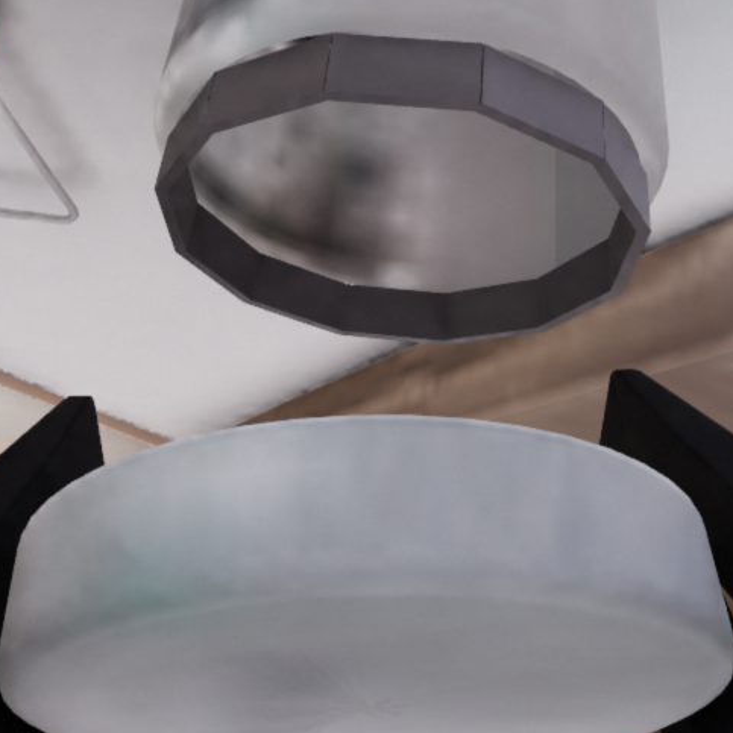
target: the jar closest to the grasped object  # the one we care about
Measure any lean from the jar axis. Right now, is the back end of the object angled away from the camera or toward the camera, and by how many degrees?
Toward the camera, 8 degrees
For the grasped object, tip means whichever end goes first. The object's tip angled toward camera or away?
away
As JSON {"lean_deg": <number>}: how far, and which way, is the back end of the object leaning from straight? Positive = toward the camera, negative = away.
{"lean_deg": 8}
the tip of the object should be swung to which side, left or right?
right
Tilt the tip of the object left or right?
Right
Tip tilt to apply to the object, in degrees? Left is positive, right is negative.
-8°
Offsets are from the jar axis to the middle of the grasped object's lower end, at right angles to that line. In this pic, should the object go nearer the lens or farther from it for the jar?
Farther
